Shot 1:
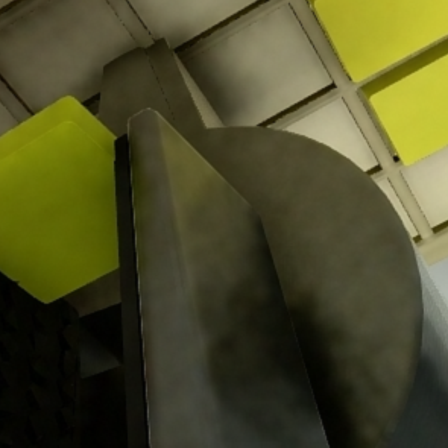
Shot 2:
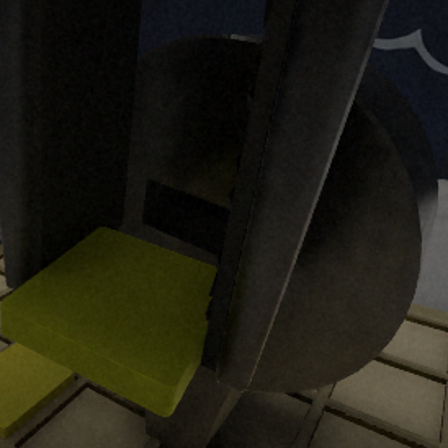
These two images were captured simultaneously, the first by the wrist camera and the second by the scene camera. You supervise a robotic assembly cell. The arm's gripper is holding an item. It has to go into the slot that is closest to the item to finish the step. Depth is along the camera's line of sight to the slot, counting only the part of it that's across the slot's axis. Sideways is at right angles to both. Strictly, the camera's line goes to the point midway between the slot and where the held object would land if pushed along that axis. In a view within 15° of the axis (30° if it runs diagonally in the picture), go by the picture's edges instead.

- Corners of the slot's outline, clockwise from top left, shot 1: (77, 318), (258, 251), (273, 312), (80, 379)
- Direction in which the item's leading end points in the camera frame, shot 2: [0.44, -0.32, 0.84]
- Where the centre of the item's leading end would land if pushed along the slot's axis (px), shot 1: (166, 314)
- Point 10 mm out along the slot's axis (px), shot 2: (180, 245)
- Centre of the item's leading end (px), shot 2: (164, 260)
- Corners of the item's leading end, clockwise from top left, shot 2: (101, 224), (240, 274), (234, 300), (99, 248)
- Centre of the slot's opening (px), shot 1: (169, 315)
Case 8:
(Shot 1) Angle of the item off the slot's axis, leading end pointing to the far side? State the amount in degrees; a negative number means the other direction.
-6
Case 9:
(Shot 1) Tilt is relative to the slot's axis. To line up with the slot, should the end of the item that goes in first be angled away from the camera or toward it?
away
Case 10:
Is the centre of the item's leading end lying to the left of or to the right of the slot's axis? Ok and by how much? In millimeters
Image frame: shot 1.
0.2 mm left
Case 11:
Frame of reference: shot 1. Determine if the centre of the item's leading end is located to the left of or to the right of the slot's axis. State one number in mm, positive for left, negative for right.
0.2
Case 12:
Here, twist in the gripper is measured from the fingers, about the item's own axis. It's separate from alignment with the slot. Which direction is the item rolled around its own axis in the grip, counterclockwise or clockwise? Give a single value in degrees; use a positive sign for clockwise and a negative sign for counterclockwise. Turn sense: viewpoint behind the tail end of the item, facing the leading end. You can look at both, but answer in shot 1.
0
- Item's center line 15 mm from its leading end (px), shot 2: (119, 311)
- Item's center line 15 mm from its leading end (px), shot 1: (44, 196)
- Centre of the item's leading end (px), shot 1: (114, 255)
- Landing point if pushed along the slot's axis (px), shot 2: (209, 229)
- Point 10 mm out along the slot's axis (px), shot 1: (137, 278)
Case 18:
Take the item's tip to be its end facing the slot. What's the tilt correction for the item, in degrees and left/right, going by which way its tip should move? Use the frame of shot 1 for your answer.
7° left
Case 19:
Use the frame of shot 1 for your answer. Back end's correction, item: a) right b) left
a
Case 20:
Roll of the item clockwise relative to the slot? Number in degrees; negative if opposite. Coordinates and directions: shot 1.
1
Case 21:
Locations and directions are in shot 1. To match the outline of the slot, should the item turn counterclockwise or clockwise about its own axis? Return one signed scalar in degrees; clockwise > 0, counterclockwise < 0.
-1
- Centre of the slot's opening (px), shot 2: (208, 226)
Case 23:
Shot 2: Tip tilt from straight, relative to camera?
4° away from the camera.
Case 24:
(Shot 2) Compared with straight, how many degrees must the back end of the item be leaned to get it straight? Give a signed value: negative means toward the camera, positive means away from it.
+4°
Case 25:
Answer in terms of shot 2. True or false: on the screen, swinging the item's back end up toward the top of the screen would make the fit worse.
False
